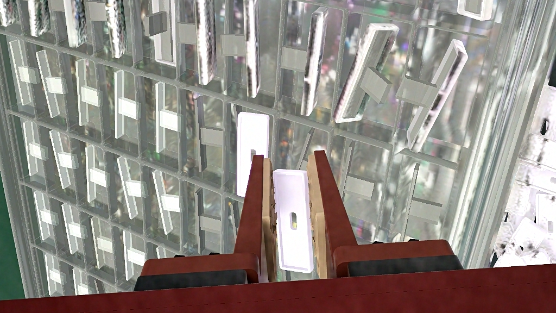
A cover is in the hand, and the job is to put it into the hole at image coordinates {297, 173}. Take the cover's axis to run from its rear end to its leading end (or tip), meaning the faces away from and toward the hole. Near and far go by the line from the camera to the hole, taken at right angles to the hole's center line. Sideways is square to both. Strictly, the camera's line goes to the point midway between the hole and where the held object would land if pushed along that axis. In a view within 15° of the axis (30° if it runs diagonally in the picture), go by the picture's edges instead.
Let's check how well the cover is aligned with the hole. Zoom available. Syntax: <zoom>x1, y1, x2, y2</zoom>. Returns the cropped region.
<zoom>220, 43, 490, 313</zoom>
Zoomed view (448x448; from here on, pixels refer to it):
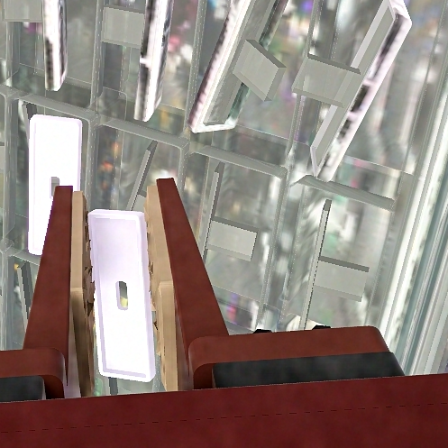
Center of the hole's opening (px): (129,216)
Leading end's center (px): (125,293)

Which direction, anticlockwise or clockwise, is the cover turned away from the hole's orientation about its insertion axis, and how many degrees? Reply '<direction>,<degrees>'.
anticlockwise,14

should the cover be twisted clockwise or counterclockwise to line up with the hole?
clockwise
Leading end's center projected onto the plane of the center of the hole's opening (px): (172,246)
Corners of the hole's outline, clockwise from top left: (95,122), (180,148), (162,305), (84,275)
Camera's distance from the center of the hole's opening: 21.6 cm

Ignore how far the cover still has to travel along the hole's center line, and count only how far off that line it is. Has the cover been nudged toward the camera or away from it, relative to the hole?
Toward it

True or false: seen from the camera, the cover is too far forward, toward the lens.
True

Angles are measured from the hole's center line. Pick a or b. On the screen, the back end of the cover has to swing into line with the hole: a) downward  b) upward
a

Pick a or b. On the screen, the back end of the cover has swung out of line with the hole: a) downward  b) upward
b

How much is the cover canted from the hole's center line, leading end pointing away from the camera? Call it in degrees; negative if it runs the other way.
10

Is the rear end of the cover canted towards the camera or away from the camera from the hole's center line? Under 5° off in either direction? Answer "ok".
Towards
